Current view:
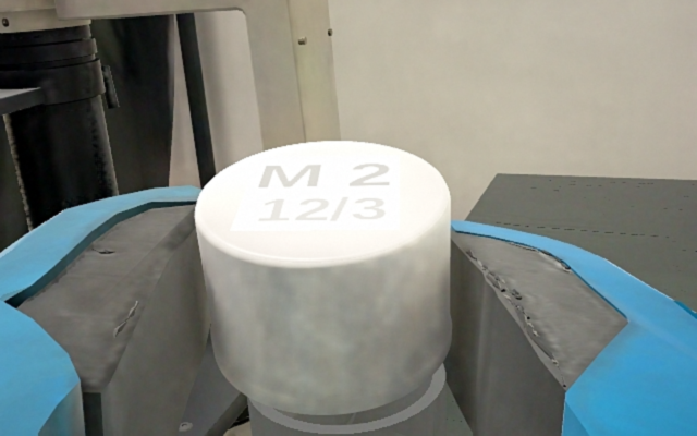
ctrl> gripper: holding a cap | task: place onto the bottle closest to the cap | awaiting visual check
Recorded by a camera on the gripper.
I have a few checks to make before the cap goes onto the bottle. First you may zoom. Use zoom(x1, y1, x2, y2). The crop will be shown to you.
zoom(140, 76, 500, 436)
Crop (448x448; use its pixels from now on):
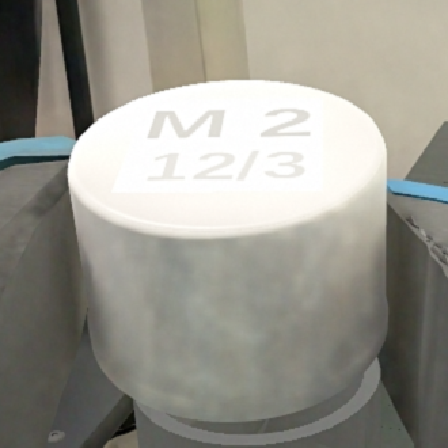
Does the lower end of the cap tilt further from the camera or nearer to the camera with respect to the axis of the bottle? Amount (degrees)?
further, 11 degrees
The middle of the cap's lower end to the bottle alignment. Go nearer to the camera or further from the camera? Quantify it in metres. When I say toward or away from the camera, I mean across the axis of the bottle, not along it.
nearer, 0.002 m
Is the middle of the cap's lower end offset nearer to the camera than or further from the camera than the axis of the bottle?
further
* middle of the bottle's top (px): [255, 369]
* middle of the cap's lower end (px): [239, 311]
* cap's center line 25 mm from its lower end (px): [227, 155]
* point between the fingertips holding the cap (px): [239, 234]
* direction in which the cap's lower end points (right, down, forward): [0.05, 0.86, 0.51]
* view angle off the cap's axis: 51 degrees
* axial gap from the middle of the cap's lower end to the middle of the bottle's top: 0.008 m
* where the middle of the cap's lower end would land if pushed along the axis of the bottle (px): [243, 363]
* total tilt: 11 degrees
